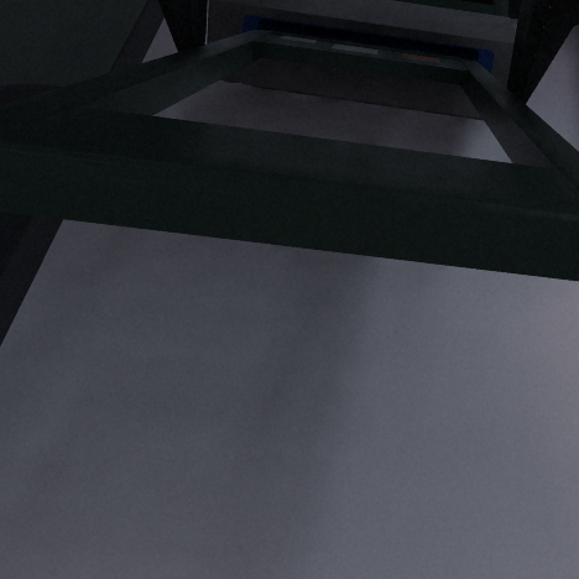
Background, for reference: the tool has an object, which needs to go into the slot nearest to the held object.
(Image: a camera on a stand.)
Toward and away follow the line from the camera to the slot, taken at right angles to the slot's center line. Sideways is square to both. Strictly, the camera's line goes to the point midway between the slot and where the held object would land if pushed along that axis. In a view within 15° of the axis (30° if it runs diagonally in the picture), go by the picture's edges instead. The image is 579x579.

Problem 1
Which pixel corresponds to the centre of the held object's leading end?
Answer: (365, 54)
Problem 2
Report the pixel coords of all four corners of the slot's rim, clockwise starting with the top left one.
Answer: (258, 17), (479, 50), (475, 72), (257, 40)
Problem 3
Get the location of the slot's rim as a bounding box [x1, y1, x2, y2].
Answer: [257, 17, 479, 72]
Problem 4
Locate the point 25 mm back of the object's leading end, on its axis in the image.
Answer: (362, 62)
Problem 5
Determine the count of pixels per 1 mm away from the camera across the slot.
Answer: 2.8
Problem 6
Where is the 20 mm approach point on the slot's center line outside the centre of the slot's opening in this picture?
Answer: (360, 59)
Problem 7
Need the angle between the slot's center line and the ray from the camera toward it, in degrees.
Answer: 15
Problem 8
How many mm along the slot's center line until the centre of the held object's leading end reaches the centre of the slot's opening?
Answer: 5.5 mm
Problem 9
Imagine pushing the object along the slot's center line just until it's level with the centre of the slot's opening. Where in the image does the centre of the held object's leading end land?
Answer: (367, 50)
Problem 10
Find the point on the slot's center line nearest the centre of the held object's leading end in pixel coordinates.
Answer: (365, 48)
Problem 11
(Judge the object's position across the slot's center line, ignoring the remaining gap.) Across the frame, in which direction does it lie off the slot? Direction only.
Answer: right
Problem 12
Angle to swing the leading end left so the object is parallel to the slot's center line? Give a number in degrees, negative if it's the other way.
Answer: 0
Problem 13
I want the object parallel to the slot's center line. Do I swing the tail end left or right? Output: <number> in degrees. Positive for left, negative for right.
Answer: 0
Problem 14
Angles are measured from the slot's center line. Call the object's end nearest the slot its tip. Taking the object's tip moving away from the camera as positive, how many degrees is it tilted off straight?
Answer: 10°
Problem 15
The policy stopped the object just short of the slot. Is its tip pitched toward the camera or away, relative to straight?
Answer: Its tip is pitched away from the camera.
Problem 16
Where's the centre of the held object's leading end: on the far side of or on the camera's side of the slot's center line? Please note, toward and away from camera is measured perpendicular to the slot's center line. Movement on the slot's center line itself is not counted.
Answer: far side
